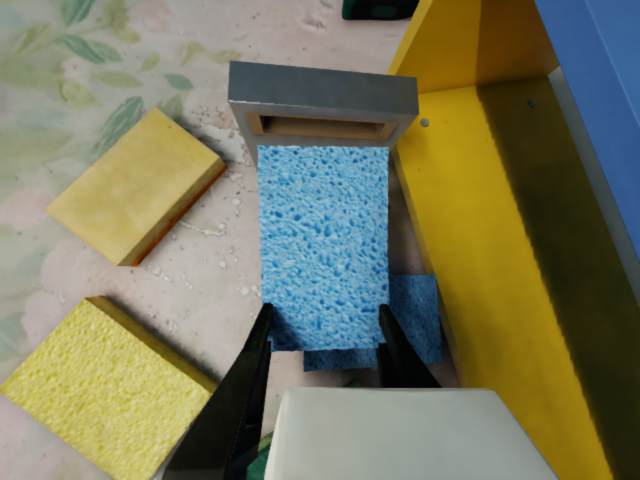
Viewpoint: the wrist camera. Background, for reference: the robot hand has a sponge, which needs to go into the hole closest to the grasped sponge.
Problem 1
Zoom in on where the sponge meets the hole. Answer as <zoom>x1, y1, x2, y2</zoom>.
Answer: <zoom>170, 50, 540, 420</zoom>
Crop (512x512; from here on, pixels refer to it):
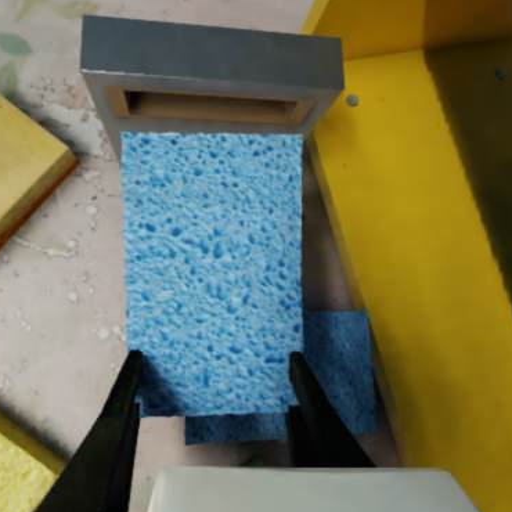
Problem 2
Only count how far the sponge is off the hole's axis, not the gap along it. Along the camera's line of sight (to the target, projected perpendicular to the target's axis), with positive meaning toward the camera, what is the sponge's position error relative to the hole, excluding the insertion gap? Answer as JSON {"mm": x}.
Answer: {"mm": 4}
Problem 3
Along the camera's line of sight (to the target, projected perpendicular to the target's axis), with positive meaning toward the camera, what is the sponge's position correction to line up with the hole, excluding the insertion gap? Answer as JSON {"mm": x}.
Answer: {"mm": -4}
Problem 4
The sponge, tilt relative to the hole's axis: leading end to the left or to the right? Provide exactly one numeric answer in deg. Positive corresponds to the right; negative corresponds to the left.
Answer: 0
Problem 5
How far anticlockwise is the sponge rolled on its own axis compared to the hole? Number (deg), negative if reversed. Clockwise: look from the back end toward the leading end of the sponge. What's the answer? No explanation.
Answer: +4
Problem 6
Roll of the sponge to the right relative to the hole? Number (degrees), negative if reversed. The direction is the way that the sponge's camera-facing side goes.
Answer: -4
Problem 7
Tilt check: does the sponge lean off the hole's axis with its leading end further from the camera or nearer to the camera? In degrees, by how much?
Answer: 9° nearer
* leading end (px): [211, 139]
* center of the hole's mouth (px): [211, 108]
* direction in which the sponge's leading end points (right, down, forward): [-0.02, -1.00, -0.02]
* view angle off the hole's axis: 55°
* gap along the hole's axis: 17 mm
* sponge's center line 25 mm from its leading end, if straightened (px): [212, 193]
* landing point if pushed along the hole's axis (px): [211, 102]
